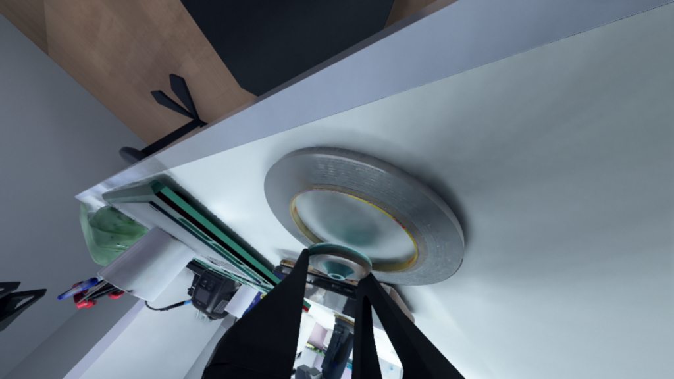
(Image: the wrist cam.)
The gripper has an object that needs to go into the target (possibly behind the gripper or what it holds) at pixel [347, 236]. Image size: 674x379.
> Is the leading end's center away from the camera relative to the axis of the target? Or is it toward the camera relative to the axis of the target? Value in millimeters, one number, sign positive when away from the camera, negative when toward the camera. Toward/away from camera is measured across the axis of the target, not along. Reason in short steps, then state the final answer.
Leading end at [339, 255], target at [347, 236]
Gap along the axis ≈ 5.9 mm
Pushed straight in, it lands at [343, 248]
Its miss has a component of 11.8 px away from the camera
Scale that way ≈ 0.66 px/mm
Offset = 11.8 / 0.66 = 17.9 mm
Answer: 17.9
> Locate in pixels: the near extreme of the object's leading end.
[344, 243]
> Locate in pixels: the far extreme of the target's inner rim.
[337, 258]
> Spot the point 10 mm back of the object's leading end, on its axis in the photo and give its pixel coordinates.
[336, 270]
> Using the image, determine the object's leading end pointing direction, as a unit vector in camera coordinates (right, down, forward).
[0.23, -0.75, 0.62]
